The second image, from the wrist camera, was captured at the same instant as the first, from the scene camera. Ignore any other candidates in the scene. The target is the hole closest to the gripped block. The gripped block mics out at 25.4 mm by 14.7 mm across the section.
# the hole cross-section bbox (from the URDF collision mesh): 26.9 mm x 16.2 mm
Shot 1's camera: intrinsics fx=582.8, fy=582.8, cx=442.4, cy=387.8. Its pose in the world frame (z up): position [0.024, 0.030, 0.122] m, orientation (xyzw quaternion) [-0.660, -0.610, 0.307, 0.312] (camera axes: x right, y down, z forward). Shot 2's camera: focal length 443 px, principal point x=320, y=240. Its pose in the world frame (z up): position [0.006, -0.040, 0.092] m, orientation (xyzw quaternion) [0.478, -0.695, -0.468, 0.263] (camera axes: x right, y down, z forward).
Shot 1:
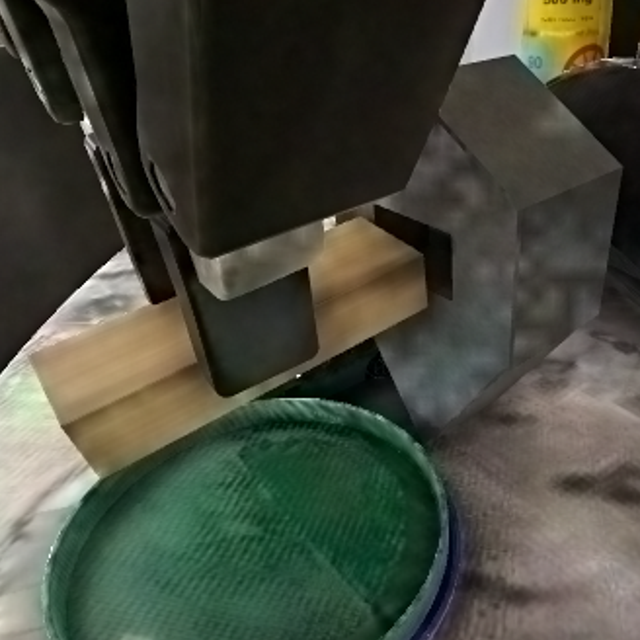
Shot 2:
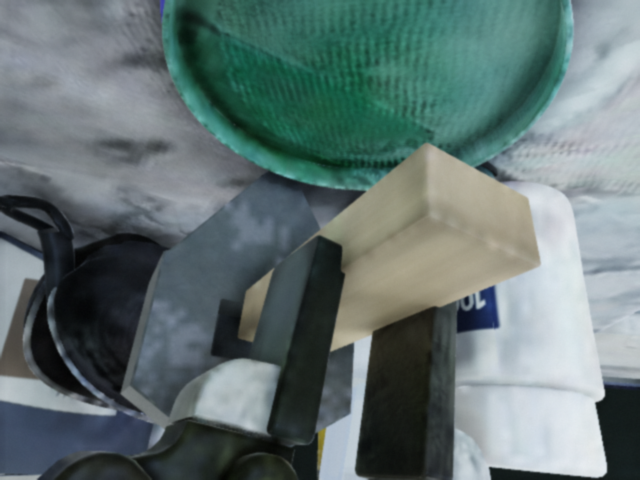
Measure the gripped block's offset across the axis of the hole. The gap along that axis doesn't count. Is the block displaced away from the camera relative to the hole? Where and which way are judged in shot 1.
Yes
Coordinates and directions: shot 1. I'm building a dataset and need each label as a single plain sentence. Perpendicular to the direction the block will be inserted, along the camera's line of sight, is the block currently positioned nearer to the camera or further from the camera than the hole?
It is positioned further from the camera.
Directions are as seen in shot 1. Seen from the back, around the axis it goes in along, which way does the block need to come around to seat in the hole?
Counterclockwise
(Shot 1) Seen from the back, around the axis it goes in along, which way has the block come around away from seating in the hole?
Clockwise
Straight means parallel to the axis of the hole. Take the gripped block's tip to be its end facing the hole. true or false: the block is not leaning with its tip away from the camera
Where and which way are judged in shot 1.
true
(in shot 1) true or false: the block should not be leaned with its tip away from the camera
false
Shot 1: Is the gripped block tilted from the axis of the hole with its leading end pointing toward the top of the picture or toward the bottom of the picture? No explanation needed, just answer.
Up
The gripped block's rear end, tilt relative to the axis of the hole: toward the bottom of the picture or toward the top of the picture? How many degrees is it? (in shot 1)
2 degrees down
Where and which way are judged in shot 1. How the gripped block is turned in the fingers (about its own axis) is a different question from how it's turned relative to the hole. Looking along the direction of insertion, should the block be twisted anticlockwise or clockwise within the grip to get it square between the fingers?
clockwise
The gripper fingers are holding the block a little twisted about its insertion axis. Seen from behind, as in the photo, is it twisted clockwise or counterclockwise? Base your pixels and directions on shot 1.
Counterclockwise
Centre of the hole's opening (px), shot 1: x=412, y=251
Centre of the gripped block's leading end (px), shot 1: x=394, y=260
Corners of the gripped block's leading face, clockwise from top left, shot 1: x=360, y=214, x=424, y=253, x=429, y=307, x=369, y=266
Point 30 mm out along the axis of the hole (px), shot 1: x=303, y=296
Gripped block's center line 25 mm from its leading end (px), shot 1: x=304, y=302
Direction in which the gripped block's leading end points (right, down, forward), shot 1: [0.77, -0.47, 0.43]
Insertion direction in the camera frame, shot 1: [0.72, -0.44, 0.53]
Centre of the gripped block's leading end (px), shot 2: x=280, y=324
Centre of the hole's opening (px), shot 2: x=260, y=334
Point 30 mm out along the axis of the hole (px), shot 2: x=303, y=312
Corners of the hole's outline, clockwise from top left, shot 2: x=220, y=298, x=305, y=316, x=300, y=369, x=210, y=355
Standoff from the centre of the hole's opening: 1.4 mm
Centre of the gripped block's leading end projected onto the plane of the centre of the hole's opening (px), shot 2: x=279, y=325
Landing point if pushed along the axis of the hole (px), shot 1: x=398, y=258
